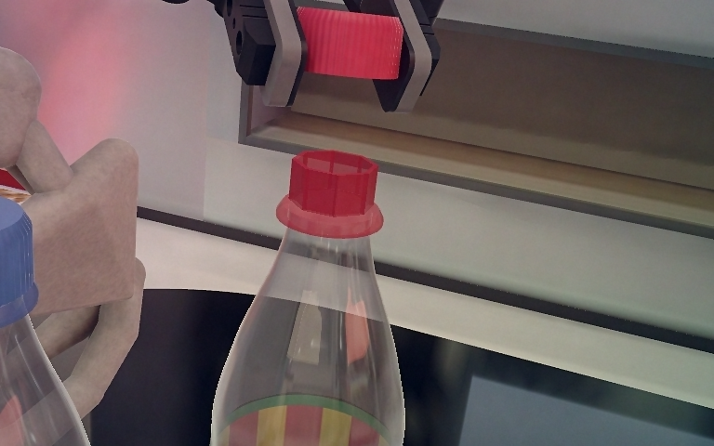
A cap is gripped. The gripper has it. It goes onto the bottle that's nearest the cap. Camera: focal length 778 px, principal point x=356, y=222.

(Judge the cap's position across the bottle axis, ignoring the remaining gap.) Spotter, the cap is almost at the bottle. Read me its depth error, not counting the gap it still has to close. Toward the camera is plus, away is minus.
+2 mm
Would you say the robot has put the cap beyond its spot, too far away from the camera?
No
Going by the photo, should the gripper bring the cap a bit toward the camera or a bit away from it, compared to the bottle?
A bit away from the camera, 2 mm.
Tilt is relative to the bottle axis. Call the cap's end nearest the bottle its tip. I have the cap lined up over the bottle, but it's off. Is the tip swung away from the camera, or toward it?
Toward the camera.
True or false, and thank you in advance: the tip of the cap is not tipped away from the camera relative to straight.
True
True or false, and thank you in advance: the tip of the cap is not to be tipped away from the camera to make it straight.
False
